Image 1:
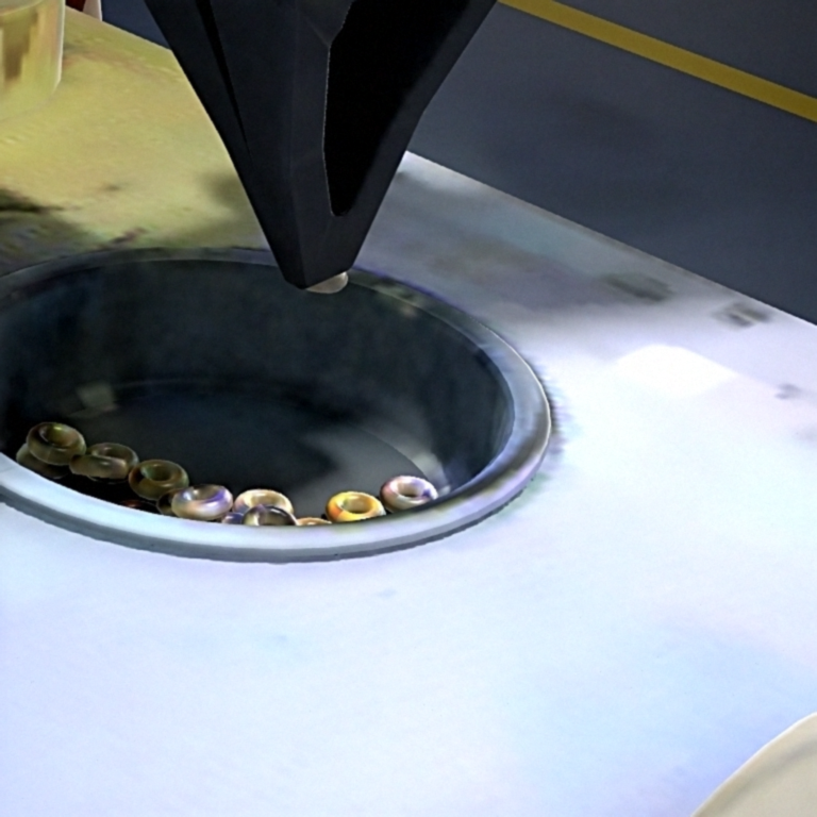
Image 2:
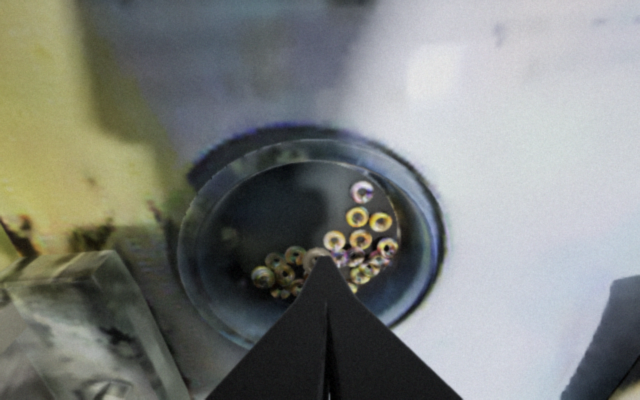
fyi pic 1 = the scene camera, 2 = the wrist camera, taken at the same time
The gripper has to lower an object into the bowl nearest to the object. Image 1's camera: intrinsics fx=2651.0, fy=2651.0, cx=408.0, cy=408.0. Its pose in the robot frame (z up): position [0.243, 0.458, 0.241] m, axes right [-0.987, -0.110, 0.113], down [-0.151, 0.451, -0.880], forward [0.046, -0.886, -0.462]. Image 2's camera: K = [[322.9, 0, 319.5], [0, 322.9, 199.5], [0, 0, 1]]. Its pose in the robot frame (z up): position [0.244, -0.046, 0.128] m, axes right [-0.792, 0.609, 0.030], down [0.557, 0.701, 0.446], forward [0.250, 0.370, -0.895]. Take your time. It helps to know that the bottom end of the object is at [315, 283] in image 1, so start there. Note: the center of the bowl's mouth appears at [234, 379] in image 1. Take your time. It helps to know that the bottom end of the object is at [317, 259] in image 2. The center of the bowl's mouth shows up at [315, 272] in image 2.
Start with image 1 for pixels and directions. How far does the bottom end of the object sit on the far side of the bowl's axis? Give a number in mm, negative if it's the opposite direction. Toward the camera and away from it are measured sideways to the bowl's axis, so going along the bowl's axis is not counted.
13
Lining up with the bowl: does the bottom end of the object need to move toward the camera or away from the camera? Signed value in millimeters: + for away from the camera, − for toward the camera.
-13
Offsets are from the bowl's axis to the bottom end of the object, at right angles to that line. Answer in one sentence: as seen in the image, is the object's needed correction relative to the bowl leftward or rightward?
Its needed correction is leftward.
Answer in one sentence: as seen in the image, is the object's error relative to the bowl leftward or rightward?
Its error is rightward.
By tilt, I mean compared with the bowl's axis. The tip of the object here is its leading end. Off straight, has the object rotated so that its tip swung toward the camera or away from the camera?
Toward the camera
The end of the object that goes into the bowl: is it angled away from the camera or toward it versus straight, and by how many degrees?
Toward the camera, 6°
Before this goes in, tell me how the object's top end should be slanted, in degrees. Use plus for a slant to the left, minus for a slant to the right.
+5°
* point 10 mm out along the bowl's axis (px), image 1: [239, 331]
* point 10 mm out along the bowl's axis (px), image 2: [316, 288]
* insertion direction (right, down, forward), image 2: [-0.03, -0.45, 0.89]
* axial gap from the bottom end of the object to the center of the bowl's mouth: 15 mm
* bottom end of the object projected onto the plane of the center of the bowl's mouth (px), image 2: [316, 237]
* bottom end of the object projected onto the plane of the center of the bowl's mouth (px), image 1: [307, 355]
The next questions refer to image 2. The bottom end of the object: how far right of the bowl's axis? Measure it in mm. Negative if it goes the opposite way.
1
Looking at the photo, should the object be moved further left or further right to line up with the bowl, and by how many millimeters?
Further left, 1 mm
